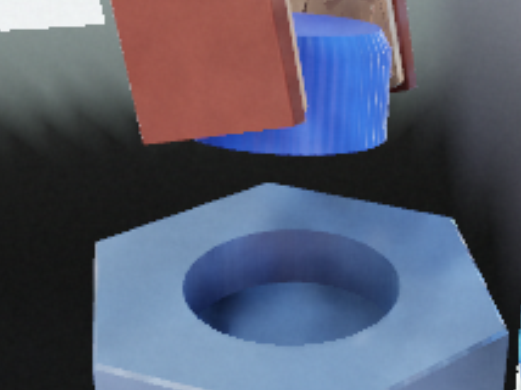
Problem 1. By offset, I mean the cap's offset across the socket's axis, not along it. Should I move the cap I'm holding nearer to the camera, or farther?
I should move it nearer.
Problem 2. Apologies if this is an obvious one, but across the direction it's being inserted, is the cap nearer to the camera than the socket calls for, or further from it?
further
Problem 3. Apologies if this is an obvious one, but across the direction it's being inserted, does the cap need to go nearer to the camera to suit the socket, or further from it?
nearer
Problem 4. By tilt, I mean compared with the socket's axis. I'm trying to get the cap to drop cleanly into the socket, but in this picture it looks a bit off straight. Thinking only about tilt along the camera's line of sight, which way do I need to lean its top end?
Toward the camera
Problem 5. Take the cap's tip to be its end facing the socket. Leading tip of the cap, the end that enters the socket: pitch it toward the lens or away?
Away
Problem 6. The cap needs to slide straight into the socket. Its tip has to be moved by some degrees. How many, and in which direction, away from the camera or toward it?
14 degrees, away from the camera.
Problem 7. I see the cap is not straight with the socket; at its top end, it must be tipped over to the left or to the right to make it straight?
It must be tipped to the left.
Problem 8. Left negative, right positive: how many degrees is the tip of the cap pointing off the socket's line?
-3°
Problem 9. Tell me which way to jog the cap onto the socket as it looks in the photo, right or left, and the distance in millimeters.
Right, 1.2 millimeters
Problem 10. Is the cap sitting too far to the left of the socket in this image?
Yes
